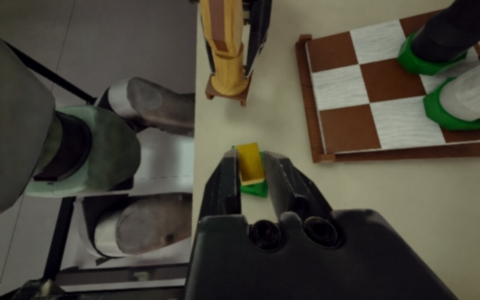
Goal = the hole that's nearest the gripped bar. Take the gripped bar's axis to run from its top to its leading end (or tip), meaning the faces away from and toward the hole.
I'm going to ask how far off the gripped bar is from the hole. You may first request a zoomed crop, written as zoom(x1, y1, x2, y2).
zoom(190, 120, 290, 220)
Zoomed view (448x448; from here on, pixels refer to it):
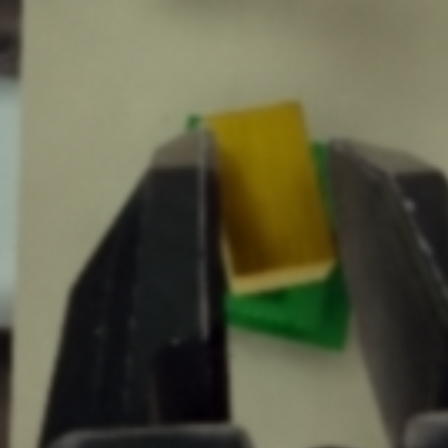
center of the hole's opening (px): (263,231)
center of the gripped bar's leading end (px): (264,210)
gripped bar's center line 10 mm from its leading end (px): (266,192)
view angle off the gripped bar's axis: 16°
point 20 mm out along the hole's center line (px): (269,219)
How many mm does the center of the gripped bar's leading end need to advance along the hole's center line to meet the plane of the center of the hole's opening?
Hard to tell when looking along the axis: roughly 20 to 36 mm. A look from the side would settle it.
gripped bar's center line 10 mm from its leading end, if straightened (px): (267,200)
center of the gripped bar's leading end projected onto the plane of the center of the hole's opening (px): (255,232)
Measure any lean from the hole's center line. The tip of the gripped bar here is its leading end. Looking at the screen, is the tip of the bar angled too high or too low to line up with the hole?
Too low
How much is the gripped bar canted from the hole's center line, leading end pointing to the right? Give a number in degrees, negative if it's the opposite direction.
1
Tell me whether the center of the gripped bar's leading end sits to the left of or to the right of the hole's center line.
left
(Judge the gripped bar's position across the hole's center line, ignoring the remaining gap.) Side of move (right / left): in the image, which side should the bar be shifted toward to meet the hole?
Right
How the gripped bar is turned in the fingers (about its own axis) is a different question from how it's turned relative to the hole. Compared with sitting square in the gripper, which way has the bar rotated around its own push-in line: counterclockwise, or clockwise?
It has rotated counterclockwise, by 8 degrees.
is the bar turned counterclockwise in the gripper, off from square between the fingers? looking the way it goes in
yes
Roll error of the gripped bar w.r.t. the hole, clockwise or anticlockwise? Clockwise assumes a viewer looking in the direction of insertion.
anticlockwise
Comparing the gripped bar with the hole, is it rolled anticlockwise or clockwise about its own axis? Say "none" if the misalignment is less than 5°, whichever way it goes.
anticlockwise
